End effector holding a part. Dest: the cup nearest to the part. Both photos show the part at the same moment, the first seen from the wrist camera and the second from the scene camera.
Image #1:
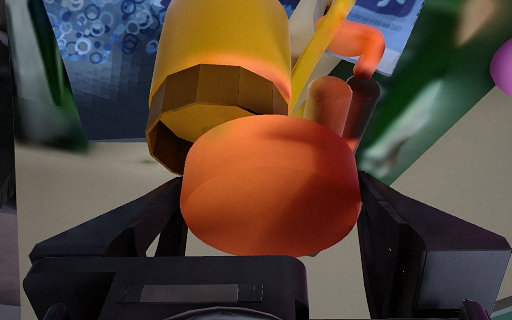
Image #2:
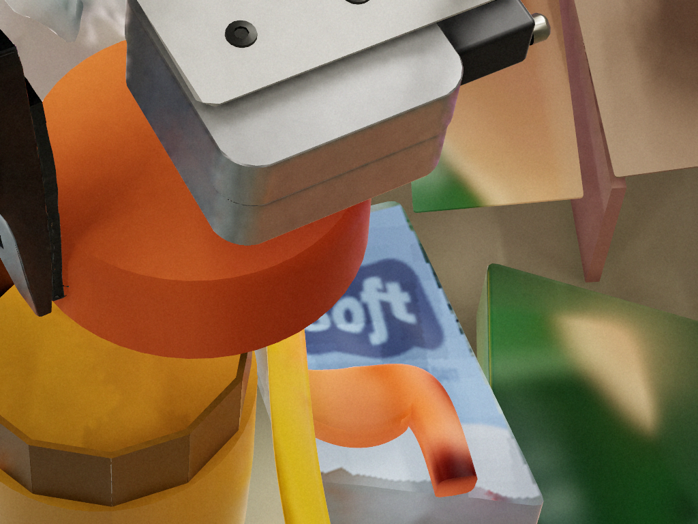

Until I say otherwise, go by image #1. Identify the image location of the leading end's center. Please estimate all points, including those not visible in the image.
(270, 172)

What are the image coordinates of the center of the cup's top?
(217, 148)

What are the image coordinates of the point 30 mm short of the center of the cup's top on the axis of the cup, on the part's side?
(211, 208)

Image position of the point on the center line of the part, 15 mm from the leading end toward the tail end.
(270, 201)

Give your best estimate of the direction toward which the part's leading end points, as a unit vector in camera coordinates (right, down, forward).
[0.02, -0.78, 0.63]

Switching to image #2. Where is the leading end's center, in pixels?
(197, 223)

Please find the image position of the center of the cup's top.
(100, 322)

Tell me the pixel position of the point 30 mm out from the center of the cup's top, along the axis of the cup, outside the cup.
(98, 241)

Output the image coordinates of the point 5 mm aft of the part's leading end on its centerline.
(196, 207)

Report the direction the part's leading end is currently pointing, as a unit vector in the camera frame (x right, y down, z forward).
[-0.04, 0.62, 0.78]

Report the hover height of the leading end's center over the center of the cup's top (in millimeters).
15

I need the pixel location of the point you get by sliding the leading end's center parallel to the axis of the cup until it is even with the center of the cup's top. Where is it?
(195, 264)

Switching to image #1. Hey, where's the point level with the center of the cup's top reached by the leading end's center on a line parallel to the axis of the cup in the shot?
(270, 142)

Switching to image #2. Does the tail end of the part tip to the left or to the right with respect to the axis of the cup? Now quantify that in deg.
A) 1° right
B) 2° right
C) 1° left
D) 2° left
D

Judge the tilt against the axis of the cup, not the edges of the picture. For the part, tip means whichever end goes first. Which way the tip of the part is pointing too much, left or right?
It points too much to the right.

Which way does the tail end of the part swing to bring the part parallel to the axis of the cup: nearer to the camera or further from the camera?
Nearer

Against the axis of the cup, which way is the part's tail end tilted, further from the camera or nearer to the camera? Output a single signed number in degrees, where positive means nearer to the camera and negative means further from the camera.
-5

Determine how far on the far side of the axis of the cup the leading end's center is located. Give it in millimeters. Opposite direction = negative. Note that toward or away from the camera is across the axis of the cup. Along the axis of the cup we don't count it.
14

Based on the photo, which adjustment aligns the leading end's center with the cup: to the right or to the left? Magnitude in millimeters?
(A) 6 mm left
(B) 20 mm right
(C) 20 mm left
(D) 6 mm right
C

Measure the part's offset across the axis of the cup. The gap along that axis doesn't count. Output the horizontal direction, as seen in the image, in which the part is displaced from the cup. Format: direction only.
right
